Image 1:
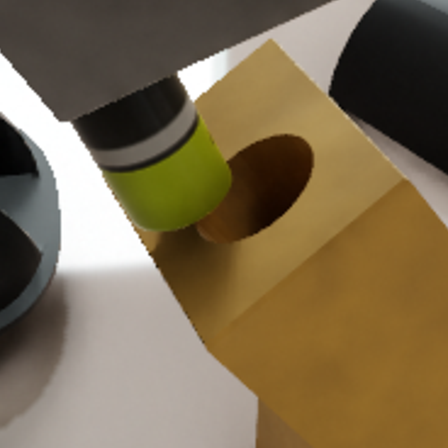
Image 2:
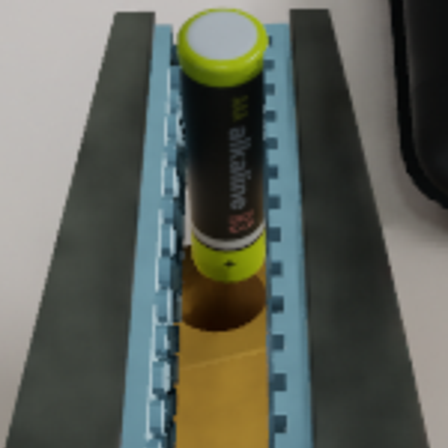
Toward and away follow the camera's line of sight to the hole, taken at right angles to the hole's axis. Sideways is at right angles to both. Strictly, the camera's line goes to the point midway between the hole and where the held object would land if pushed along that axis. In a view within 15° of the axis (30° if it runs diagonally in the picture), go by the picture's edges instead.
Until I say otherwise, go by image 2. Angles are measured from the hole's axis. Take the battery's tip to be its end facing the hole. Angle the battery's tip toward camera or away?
toward
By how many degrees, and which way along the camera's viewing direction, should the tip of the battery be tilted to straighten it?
12° toward the camera
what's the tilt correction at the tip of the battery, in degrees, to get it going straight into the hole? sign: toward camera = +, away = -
+12°
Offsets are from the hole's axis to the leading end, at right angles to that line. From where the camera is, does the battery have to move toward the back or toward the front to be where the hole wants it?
front
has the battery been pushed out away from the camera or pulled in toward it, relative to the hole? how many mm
pushed out away from the camera, 6.5 mm
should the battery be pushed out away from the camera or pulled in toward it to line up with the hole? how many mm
pulled in toward the camera, 6.5 mm
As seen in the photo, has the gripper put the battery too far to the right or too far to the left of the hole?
It has put it too far to the right.
